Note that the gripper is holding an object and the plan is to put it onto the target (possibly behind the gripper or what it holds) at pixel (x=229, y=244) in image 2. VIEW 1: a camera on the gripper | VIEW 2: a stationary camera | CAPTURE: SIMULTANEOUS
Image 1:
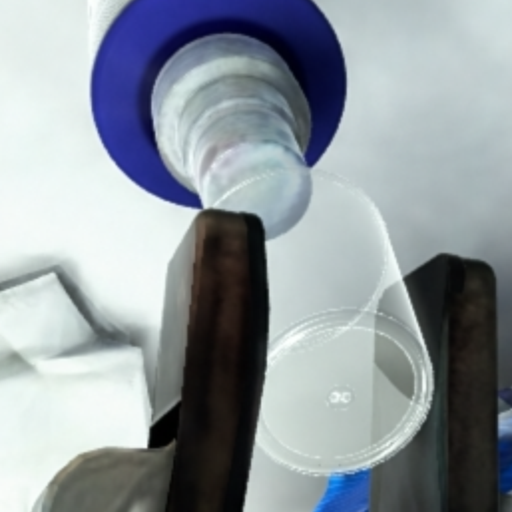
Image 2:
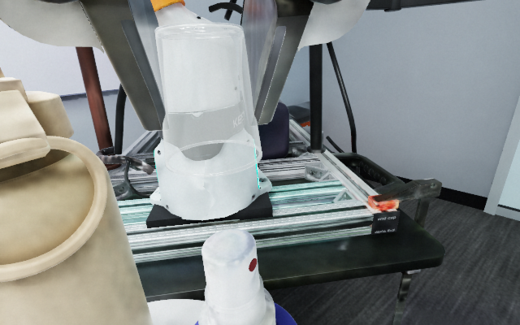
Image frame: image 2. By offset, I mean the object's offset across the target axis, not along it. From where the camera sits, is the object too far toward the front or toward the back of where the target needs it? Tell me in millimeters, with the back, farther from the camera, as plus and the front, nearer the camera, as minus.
+2.1 mm
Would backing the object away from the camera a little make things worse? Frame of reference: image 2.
Yes
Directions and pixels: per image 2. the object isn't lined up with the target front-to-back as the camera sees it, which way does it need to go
forward, toward the camera
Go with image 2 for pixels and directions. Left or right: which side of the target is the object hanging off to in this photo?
left
